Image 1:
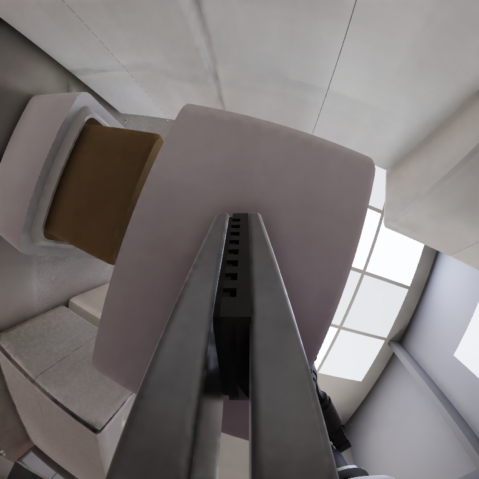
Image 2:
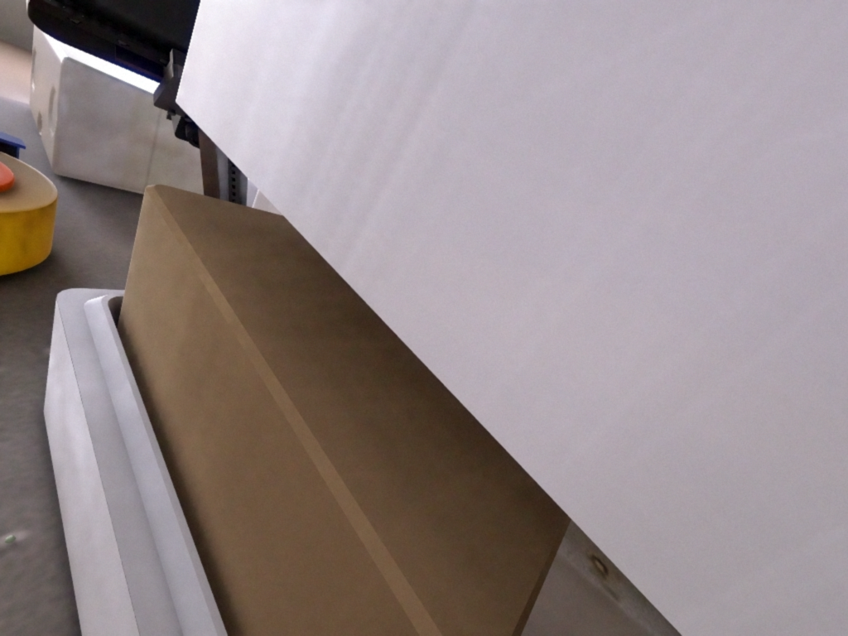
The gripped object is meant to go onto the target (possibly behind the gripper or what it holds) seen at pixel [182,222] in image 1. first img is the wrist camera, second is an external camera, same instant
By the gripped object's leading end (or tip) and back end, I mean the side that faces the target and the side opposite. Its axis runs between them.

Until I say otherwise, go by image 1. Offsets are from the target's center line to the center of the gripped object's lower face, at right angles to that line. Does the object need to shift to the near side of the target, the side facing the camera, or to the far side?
far

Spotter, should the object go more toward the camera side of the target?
No

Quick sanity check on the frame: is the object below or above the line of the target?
Below

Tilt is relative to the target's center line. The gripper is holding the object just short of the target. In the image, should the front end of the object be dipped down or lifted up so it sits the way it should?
down

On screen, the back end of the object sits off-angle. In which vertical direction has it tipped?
Down
